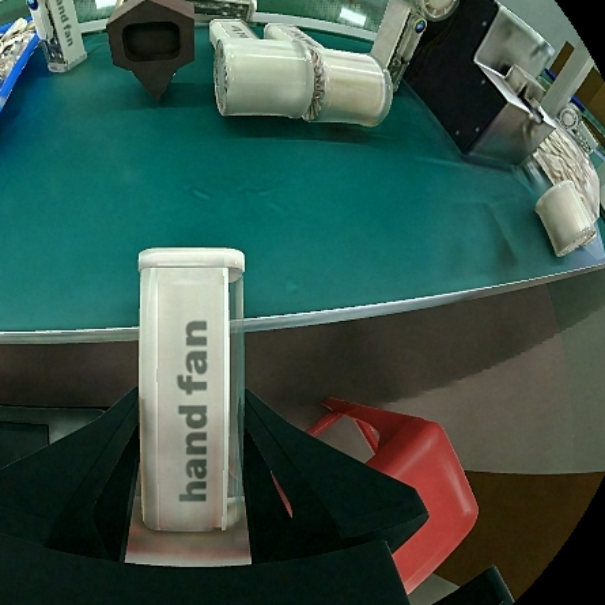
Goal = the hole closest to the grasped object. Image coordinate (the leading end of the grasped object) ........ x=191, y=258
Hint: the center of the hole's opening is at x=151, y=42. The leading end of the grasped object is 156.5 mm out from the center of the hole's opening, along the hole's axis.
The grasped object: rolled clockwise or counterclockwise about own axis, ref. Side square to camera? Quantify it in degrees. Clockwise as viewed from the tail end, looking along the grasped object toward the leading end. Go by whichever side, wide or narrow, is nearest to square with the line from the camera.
0°
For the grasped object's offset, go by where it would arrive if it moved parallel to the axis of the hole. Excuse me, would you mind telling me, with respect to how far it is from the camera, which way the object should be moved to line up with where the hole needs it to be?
Nearer the camera
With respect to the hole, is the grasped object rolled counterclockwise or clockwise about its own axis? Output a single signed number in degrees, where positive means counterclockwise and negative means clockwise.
-1
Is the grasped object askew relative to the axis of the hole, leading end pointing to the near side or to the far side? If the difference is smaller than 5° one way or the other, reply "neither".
near side
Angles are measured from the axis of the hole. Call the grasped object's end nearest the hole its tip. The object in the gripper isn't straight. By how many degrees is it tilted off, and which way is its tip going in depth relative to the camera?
12°, tip toward the camera
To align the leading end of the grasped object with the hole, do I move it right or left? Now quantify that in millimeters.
left, 27.2 mm
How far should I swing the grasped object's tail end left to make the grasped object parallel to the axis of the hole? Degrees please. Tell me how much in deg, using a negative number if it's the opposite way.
1
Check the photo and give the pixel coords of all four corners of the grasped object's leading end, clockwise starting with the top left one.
x=135, y=247, x=247, y=247, x=235, y=268, x=146, y=268
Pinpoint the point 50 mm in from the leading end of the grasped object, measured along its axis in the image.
x=191, y=394
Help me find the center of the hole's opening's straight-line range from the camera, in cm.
23.1 cm
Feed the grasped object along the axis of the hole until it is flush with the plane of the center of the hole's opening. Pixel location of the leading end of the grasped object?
x=190, y=58
